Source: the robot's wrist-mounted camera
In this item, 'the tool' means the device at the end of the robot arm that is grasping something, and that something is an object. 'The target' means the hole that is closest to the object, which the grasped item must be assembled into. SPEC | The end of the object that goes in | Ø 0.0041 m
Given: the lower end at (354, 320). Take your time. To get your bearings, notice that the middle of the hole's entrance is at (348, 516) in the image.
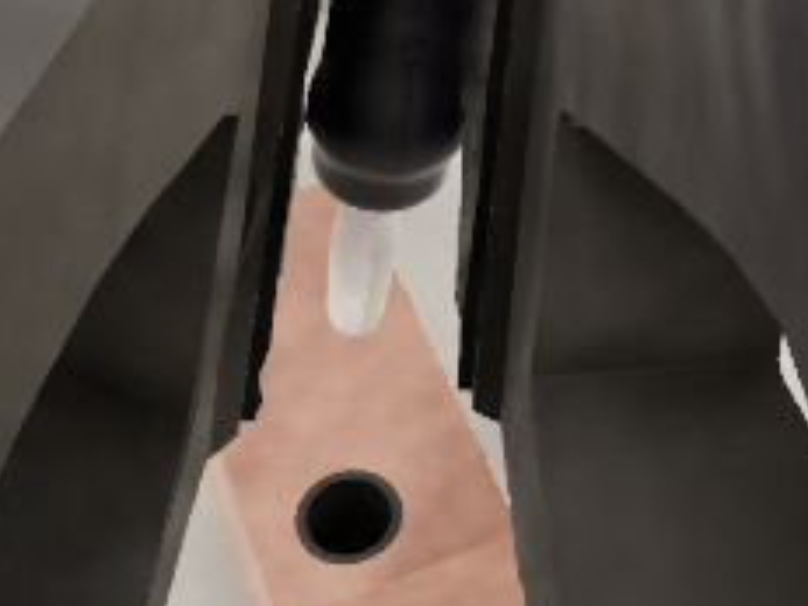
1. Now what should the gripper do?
Swing the object's back end 9° left, pivoting on its lower end. Shift the object 3 mm left. Then push it straight in.
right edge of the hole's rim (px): (392, 506)
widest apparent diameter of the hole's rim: 88 px
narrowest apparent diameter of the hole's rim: 75 px
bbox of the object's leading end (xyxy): [325, 298, 382, 343]
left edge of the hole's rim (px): (304, 525)
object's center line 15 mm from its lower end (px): (370, 159)
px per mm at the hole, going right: 14.4
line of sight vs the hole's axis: 34°
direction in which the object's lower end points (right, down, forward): [-0.15, 0.76, 0.64]
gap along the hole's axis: 21 mm
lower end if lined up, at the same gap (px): (314, 325)
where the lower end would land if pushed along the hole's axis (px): (384, 511)
